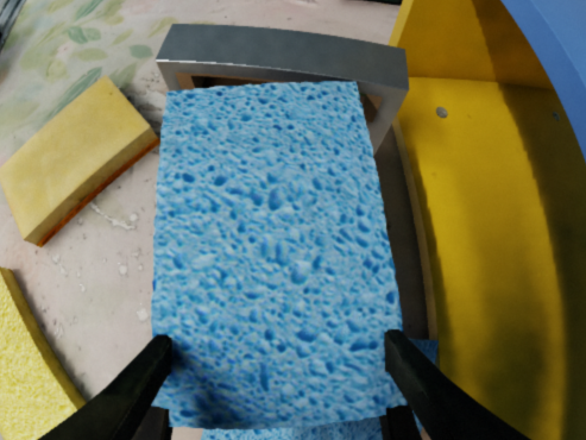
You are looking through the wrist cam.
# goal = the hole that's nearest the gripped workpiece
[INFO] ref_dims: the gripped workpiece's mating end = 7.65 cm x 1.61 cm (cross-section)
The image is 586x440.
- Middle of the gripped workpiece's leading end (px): (261, 95)
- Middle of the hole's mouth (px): (276, 94)
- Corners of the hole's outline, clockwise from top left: (190, 75), (366, 96), (358, 118), (197, 97)
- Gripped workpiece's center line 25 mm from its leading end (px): (265, 146)
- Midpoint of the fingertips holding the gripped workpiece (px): (277, 344)
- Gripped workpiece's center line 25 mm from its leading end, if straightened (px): (249, 147)
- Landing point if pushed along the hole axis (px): (265, 79)
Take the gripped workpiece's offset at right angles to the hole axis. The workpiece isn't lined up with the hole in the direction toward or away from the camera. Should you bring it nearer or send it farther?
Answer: Farther
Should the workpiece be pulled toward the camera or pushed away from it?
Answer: pushed
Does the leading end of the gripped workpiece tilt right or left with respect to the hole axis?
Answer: Left
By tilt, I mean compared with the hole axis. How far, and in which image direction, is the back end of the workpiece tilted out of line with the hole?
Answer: 13° to the right
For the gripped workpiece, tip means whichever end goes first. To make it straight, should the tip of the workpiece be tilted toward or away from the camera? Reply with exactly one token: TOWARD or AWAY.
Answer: TOWARD
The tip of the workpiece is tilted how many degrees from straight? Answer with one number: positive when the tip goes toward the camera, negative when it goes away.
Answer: -4°
